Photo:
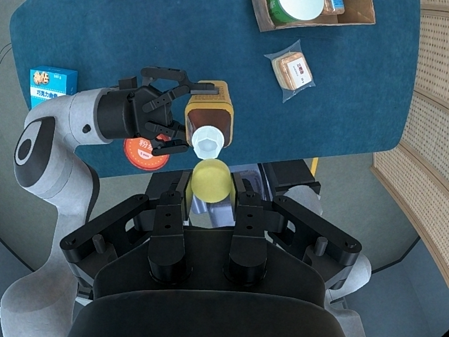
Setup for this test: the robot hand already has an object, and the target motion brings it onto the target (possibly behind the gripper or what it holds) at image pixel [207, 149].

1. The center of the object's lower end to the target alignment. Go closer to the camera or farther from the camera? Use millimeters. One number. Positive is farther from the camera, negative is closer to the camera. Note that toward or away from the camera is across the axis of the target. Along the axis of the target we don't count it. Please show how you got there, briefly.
Leading end at x=211, y=176, target at x=207, y=149
Gap along the axis ≈ 35.7 mm
Pushed straight on, it lands at x=212, y=153
Its miss has a component of 4.1 px farther from the camera
Scale that way ≈ 0.9 px/mm
Offset = 4.1 / 0.9 = 4.6 mm
=> -4.6
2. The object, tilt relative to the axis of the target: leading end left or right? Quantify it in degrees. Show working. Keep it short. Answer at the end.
Leading end at x=211, y=176
10 mm back along its center line: x=211, y=181
If it were straight, that would be at x=211, y=184
The difference has a component of 0.1 px right
At about 1.3 px/mm, that's 0.1 / 1.3 = 0.1 mm
Its tail end leans asin(0.1 / 10) = 1° that way, so its leading end points left
=> 1° left
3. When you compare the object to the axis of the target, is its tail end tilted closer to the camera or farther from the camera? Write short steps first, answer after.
If it were straight, the object would be seen about 38° from end-on
It's seen about 23° from end-on
Its tail end leans 38 - 23 = 15° closer to the camera, so its leading end points farther from the camera
=> Closer
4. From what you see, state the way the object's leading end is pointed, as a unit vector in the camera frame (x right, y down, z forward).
[-0.06, -0.36, 0.93]
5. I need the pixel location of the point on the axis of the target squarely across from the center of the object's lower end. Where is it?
x=205, y=171
